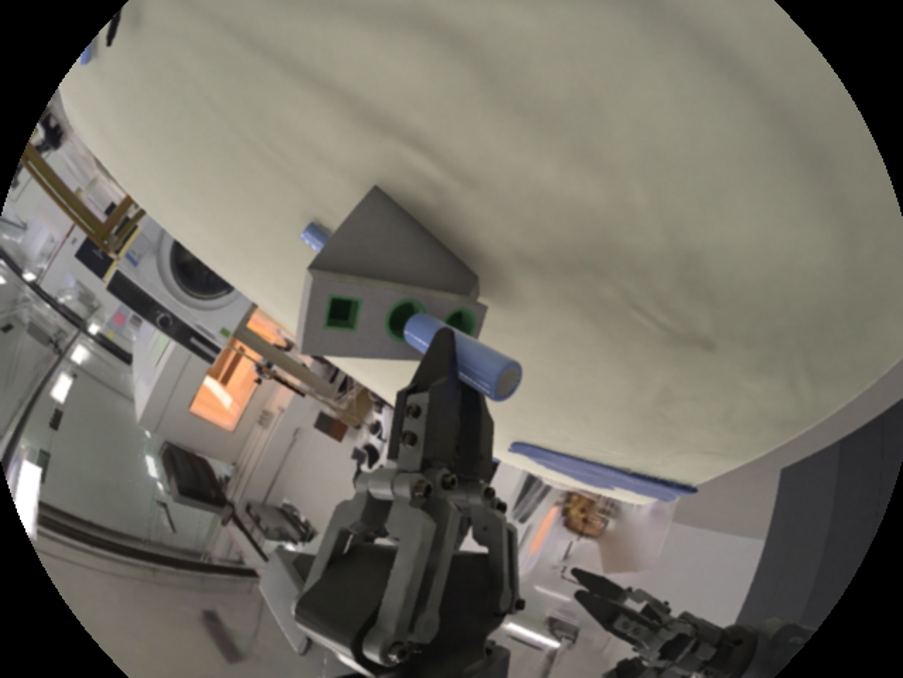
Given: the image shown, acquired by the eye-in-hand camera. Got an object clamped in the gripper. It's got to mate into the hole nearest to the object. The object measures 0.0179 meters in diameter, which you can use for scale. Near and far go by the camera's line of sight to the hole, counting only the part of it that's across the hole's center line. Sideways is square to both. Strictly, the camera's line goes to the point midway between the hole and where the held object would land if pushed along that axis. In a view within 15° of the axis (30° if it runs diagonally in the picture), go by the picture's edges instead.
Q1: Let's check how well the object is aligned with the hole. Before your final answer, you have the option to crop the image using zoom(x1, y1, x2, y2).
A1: zoom(360, 250, 510, 400)
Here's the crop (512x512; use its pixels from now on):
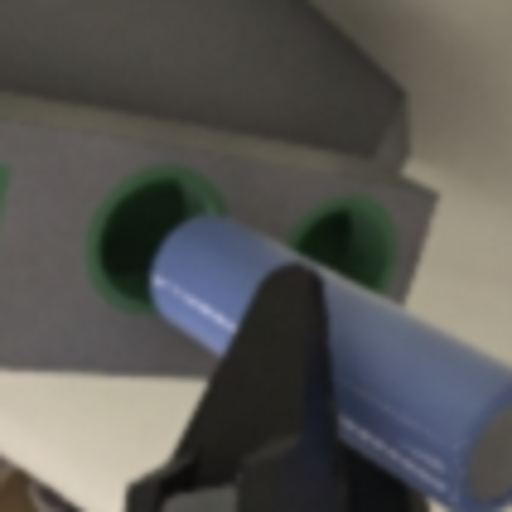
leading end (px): (198, 269)
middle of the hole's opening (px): (159, 242)
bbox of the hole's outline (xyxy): [99, 179, 216, 302]
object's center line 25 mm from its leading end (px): (295, 327)
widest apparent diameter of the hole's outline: 130 px
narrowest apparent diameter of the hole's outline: 110 px
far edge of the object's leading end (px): (233, 298)
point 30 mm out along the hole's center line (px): (250, 316)
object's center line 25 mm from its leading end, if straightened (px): (279, 334)
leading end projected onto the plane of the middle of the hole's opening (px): (180, 254)
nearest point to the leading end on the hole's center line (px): (177, 257)

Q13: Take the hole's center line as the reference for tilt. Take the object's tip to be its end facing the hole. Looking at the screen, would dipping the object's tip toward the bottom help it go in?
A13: No

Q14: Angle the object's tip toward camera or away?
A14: away

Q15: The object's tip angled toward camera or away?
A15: toward

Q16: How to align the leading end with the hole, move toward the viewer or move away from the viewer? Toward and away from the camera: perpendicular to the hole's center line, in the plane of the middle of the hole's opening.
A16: toward
